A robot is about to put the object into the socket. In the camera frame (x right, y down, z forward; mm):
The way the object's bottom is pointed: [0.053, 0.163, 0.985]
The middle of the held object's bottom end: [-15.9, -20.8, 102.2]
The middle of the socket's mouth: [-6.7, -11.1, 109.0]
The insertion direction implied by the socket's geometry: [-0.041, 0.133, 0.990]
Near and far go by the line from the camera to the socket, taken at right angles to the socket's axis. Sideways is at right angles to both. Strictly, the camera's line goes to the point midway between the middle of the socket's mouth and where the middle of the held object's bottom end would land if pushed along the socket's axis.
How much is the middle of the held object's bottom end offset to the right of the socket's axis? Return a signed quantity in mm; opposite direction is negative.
-7.2

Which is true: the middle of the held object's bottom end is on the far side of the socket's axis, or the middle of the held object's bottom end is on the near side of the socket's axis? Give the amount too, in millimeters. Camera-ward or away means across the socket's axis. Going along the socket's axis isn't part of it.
far side, 10.8 mm

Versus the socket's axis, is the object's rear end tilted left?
yes

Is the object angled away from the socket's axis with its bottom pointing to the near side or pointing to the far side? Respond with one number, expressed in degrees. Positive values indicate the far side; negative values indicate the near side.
-2.9
